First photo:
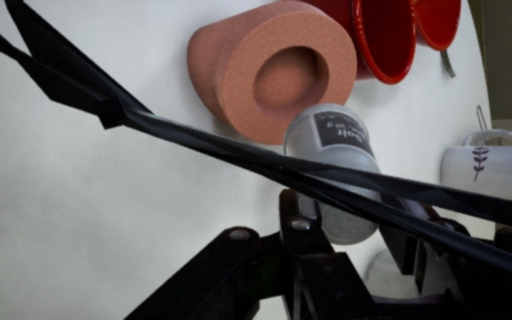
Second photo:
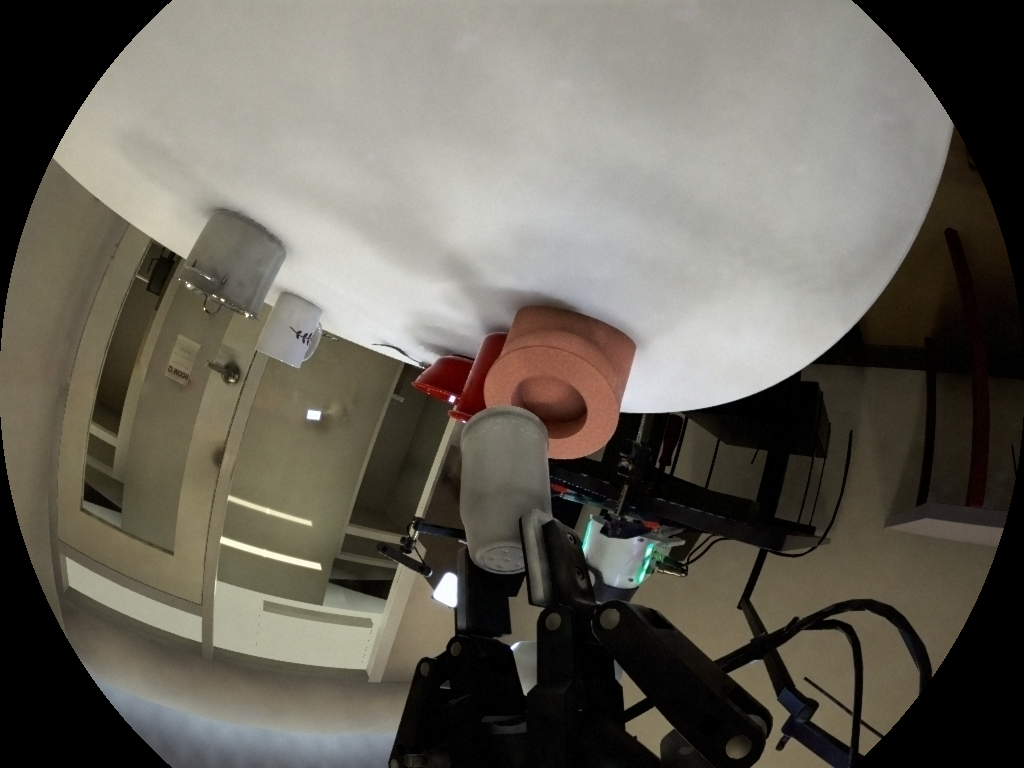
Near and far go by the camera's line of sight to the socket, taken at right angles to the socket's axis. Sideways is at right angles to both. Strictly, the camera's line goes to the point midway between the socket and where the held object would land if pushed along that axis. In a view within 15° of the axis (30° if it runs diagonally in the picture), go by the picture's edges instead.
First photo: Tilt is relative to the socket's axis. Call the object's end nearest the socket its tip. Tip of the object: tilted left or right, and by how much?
Right by 9°

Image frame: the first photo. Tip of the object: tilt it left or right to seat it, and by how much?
Left by 9°

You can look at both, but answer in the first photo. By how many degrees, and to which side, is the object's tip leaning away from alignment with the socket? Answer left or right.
9 degrees, right

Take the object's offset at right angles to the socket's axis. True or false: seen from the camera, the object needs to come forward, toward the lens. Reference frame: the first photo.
True

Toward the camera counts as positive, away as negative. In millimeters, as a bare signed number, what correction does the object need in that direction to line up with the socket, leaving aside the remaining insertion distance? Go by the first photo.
14

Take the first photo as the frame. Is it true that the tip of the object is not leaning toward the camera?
Yes

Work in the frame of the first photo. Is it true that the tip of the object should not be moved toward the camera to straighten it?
No

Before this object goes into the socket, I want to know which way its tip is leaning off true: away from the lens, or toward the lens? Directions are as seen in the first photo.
Away from the lens
